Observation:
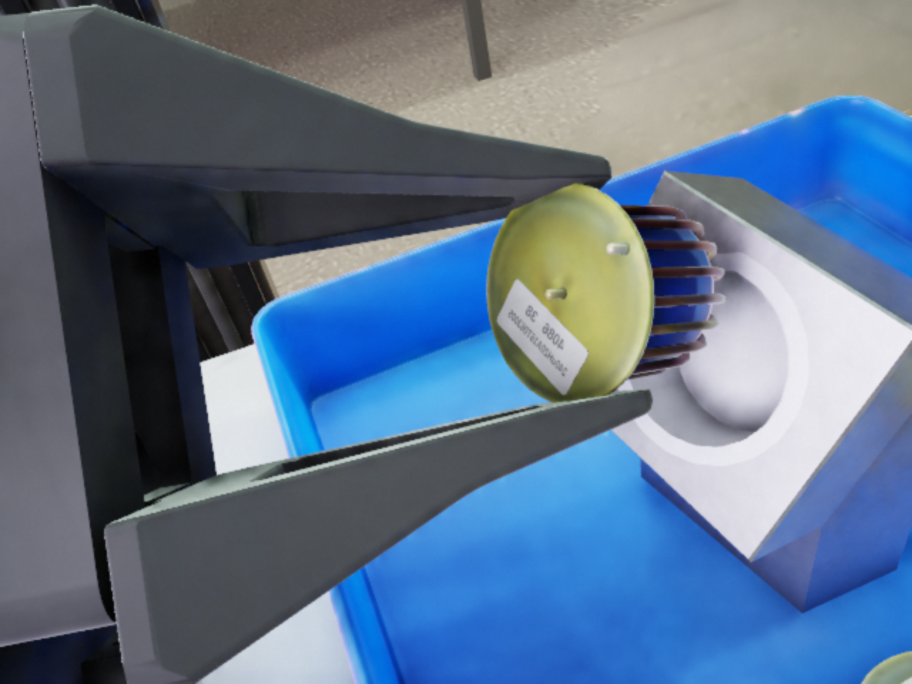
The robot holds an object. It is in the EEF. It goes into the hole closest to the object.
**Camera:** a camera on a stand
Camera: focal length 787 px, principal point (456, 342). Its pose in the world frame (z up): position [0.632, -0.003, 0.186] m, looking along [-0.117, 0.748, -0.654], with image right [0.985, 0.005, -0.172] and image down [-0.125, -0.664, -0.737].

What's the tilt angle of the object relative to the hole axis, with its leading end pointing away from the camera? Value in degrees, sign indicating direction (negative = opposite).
-1.7
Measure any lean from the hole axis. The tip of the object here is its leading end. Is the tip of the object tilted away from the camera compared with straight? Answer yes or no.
no
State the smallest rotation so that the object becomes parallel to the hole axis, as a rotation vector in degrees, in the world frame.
[0, 1, 1]
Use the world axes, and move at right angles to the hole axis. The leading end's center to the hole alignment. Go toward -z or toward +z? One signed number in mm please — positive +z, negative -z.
-9.5
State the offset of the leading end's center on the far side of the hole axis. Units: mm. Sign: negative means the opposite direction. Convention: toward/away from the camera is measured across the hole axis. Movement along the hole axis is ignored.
1.3
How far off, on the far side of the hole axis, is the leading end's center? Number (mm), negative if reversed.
1.3
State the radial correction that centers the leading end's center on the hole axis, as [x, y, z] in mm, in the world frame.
[0.8, -9.6, -9.5]
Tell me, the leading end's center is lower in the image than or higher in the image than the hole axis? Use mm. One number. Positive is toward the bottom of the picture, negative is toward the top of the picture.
-13.4
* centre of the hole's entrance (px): (699, 355)
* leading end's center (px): (659, 287)
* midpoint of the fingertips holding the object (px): (621, 287)
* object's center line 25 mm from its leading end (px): (565, 294)
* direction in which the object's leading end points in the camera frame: [0.78, -0.09, 0.62]
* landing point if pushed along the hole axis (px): (685, 285)
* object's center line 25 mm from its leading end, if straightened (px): (568, 293)
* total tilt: 1.8 deg
